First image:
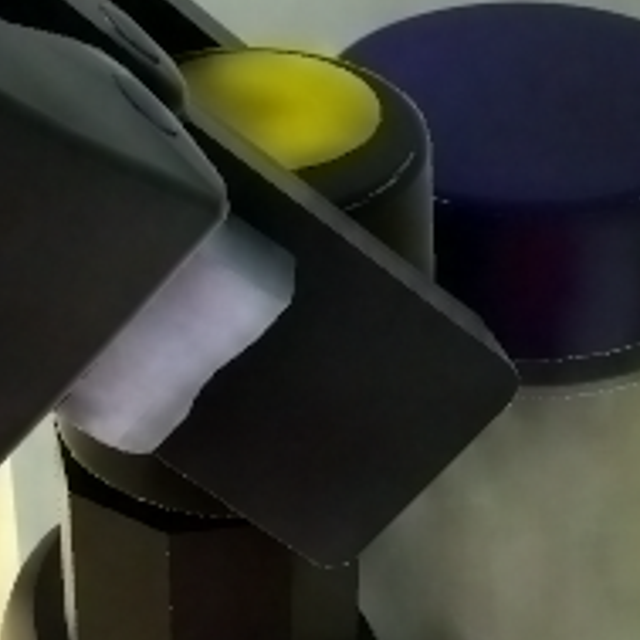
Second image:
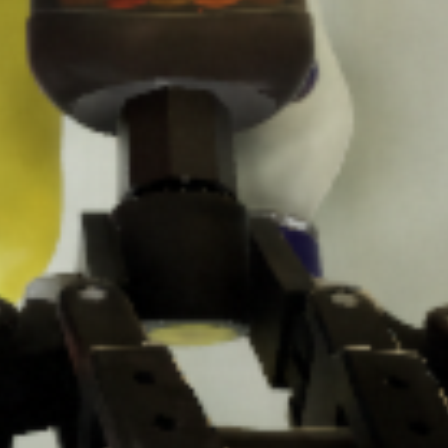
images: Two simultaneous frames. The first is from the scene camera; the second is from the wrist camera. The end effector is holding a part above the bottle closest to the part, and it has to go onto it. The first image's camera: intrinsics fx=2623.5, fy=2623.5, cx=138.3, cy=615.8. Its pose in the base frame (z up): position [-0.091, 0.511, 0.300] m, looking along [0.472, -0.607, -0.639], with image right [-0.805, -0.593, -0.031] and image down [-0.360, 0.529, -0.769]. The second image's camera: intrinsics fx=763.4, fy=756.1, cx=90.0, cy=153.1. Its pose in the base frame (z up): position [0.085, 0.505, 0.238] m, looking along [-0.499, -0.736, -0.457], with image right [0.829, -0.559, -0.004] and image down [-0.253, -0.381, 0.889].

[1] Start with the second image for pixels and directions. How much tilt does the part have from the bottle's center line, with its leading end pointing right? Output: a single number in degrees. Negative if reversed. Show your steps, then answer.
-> Leading end at (176, 218)
20 mm back along its center line: (181, 305)
If it were straight, that would be at (181, 304)
The difference has a component of 0.1 px right
At about 4.75 px/mm, that's 0.1 / 4.75 = 0.0 mm
Its back end leans asin(0.0 / 20) = 0° that way
Answer: 0
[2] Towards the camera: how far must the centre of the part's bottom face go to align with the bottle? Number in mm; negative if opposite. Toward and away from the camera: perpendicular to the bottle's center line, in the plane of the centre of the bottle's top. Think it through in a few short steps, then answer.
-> The second image: leading end at (176, 218), bottle at (177, 201)
The first image: leading end at (245, 405), bottle at (205, 439)
Let g be the gap along the axis, d the offset away from the second image's camera, and s the offset to the right in the second image
s ≈ -0.4 mm
In the second image it looks 3.7 mm out along the axis: 0.92 g + 0.4 d = 3.7
In the first image it looks 3.4 mm across the axis (right is positive): 0.89 d - 0.45 s = 3.4
Solving: g = 2.4 mm, d = 3.6 mm
Answer: +3.6
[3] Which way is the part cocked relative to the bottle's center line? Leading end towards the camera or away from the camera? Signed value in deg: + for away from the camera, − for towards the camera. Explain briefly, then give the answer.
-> If it were straight, the part would be seen about 68° from end-on
It's seen about 69° from end-on
Its back end leans 69 - 68 = 1° away from the camera, so its leading end points towards the camera
Answer: -1
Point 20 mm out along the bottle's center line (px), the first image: (201, 233)
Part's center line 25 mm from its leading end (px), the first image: (247, 139)
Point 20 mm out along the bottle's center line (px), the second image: (182, 288)
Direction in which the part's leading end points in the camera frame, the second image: [0.00, -0.90, 0.44]
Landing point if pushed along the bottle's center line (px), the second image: (176, 208)
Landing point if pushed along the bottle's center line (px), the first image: (245, 429)
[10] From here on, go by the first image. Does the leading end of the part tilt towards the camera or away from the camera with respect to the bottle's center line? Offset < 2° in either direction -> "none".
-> none
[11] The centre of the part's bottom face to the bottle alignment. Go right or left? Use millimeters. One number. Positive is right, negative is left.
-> -3.4
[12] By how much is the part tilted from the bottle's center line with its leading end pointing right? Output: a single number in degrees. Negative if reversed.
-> -1
